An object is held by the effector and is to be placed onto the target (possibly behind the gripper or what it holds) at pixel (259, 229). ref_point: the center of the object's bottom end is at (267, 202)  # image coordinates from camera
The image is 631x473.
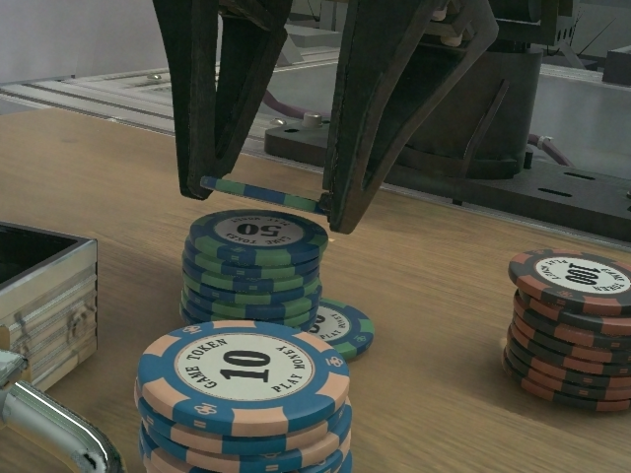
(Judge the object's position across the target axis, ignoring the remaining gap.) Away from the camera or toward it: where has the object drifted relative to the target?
Away from it
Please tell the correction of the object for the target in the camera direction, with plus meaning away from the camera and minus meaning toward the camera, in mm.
-3.4 mm
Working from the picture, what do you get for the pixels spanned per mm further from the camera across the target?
1.1
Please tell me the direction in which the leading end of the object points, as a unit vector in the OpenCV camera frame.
[-0.23, 0.97, 0.01]
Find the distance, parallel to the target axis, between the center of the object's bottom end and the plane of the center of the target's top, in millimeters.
7.2 mm
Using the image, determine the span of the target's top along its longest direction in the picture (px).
139
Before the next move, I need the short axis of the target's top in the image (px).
46
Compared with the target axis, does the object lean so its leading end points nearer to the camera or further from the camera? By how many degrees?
18° nearer
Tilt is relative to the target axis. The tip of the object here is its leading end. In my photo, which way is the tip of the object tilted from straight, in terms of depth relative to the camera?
Toward the camera
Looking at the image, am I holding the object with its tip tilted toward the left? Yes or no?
Yes
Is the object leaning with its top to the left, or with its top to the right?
Top to the right
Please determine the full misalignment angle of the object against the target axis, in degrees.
20
